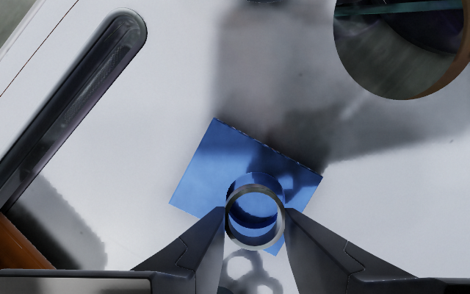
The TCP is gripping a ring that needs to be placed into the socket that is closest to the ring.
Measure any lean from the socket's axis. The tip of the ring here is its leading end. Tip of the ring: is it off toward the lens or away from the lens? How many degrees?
Away from the lens, 8°
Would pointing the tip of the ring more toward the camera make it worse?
No
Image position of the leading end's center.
(253, 212)
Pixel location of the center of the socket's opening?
(255, 200)
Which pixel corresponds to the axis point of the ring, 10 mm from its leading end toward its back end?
(254, 218)
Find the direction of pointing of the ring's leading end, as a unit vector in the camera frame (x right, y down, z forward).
[0.00, -0.01, 1.00]
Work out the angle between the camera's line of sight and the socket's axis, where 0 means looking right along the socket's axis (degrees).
22 deg
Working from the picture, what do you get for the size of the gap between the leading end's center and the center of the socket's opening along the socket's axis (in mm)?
13 mm
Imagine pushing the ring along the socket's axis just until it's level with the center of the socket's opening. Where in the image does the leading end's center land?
(250, 201)
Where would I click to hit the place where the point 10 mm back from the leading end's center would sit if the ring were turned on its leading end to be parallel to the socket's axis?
(255, 221)
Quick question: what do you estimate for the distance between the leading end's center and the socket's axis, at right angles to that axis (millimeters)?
3 mm
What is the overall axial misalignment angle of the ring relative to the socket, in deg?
8 deg
